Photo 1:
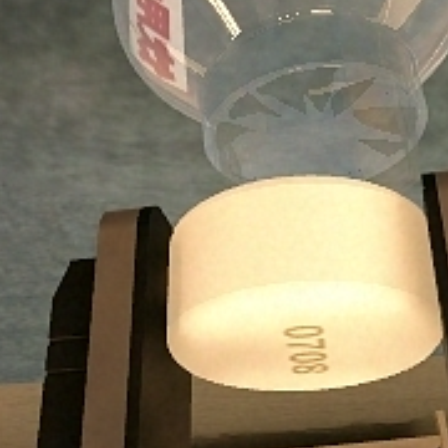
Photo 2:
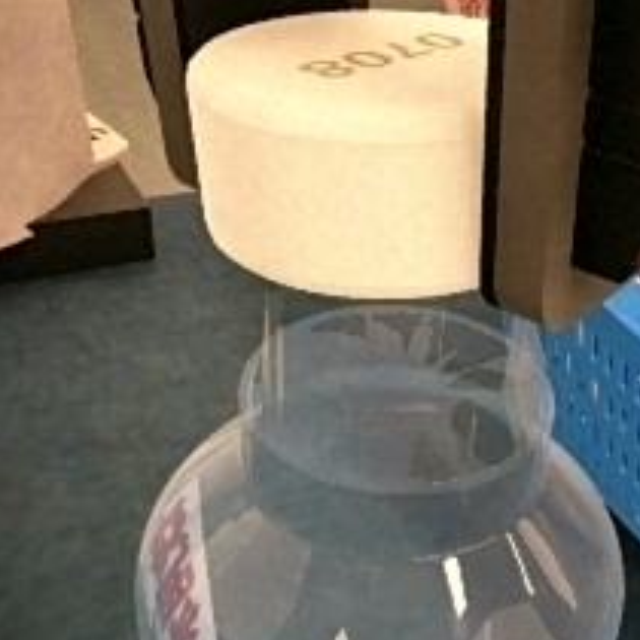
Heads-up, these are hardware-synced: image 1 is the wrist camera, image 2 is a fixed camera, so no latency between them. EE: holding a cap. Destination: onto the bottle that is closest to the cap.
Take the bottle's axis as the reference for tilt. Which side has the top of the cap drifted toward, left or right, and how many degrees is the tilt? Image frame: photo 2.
Left, 5°
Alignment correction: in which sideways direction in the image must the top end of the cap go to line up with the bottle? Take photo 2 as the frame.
Right
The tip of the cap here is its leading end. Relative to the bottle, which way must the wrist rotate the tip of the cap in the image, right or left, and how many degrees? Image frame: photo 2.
Left, 5 degrees
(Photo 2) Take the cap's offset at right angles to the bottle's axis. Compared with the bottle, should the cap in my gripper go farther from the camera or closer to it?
It should go closer to the camera.
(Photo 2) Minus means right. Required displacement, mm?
-2.2 mm
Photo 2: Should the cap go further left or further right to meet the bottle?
right
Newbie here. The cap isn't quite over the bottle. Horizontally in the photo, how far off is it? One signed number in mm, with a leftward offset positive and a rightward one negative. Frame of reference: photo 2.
+2.2 mm
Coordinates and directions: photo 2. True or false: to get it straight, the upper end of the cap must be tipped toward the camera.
True
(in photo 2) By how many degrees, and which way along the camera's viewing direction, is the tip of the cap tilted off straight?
2° toward the camera
